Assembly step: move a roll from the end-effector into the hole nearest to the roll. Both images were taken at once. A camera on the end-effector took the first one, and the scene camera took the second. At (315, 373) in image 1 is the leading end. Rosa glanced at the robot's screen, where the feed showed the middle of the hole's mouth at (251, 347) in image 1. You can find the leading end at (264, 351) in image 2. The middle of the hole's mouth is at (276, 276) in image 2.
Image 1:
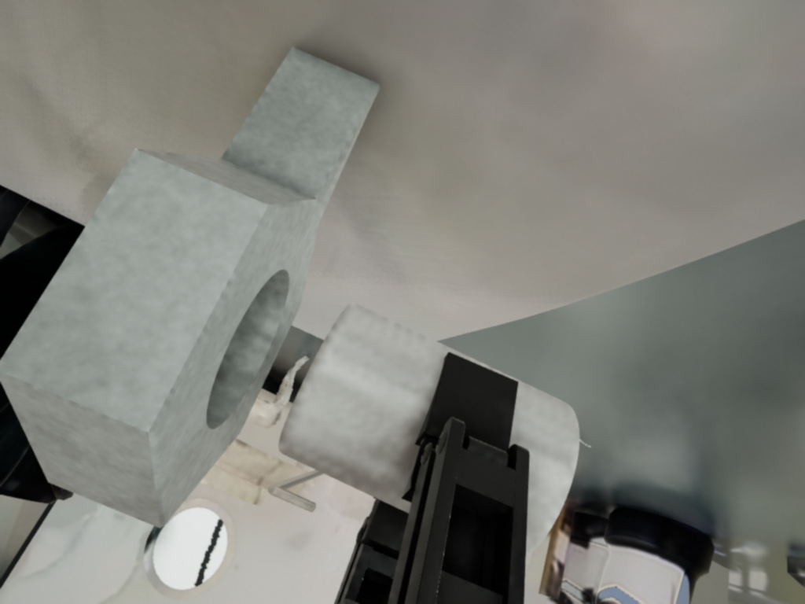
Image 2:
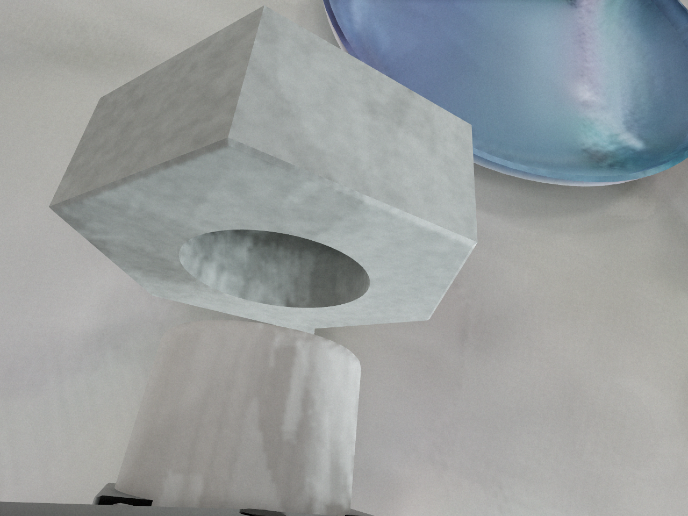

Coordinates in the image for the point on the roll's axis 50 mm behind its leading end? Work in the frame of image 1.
(495, 459)
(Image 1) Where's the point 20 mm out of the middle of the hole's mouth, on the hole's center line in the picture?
(325, 378)
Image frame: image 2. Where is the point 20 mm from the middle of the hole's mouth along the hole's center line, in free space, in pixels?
(260, 365)
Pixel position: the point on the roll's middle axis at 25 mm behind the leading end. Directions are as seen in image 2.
(239, 487)
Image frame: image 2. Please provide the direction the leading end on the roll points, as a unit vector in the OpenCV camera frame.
[0.10, -0.88, 0.47]
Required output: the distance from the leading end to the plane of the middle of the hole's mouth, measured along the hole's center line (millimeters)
17.1 mm
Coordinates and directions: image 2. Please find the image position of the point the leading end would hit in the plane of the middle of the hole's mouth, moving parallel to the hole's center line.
(278, 276)
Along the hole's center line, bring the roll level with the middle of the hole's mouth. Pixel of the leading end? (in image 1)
(251, 347)
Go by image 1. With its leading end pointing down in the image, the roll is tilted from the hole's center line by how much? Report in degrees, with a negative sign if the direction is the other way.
-2.6
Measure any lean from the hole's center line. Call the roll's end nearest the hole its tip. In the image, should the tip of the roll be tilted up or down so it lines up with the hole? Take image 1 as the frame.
down
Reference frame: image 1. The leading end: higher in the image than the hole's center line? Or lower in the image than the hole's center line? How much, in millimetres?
higher, 0.1 mm
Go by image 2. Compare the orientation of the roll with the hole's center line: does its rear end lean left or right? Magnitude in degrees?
left, 0.7°
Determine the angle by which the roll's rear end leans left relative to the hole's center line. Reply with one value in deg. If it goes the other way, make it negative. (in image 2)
0.7
